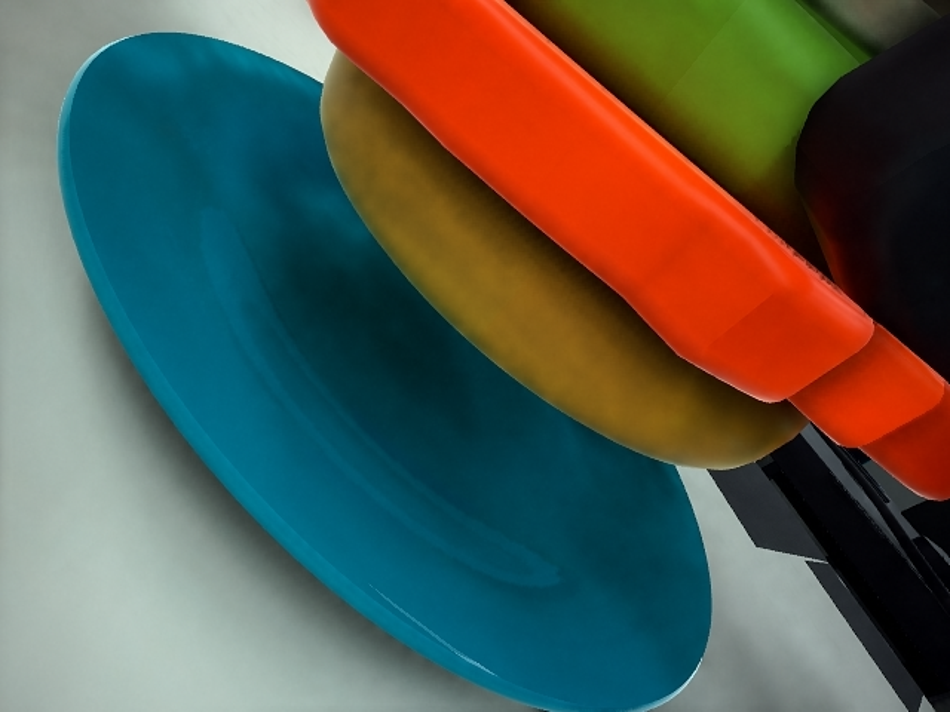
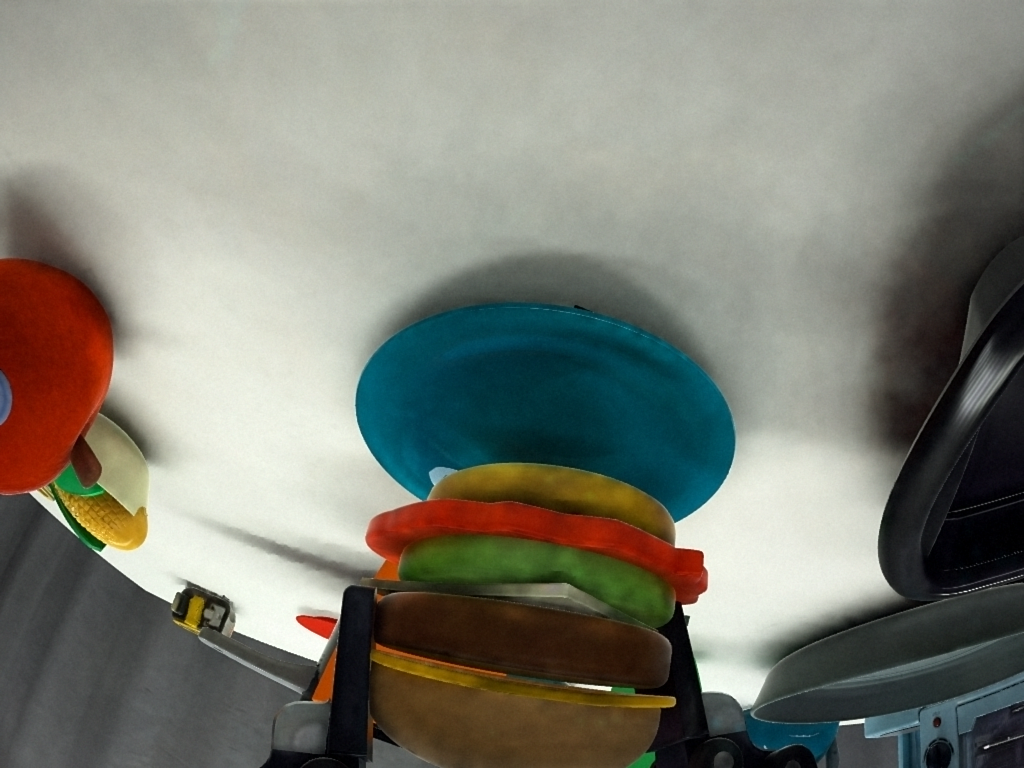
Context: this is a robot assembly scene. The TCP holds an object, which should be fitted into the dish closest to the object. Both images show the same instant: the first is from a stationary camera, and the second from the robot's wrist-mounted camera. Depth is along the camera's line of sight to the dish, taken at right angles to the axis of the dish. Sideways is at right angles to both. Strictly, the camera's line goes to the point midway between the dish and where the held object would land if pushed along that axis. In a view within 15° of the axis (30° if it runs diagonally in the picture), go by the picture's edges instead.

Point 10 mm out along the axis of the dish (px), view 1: (536, 262)
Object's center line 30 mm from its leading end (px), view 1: (760, 27)
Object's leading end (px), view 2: (551, 510)
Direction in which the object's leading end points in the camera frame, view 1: [-0.58, 0.63, 0.52]
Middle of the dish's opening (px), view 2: (538, 458)
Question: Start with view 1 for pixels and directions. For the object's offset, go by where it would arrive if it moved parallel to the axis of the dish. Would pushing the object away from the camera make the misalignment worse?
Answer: No
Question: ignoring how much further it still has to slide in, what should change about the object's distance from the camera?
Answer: make it farther
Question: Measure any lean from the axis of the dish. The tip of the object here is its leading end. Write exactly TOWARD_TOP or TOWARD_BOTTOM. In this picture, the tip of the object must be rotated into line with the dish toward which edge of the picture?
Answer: TOWARD_TOP
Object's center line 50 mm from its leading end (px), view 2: (517, 712)
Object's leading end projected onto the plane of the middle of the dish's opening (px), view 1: (480, 325)
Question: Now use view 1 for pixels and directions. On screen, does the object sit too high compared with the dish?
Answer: No
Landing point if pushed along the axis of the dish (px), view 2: (557, 469)
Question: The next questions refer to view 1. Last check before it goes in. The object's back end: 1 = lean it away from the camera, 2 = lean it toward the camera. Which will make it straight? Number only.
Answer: 1
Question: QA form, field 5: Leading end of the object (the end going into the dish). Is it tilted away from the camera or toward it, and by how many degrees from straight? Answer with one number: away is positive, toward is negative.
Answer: 7°
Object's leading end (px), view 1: (548, 263)
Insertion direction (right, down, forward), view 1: [-0.69, 0.60, 0.41]
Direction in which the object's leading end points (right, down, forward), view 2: [0.17, -0.82, 0.54]
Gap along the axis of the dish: 12.4 mm
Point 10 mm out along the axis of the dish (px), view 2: (532, 491)
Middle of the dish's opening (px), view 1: (486, 309)
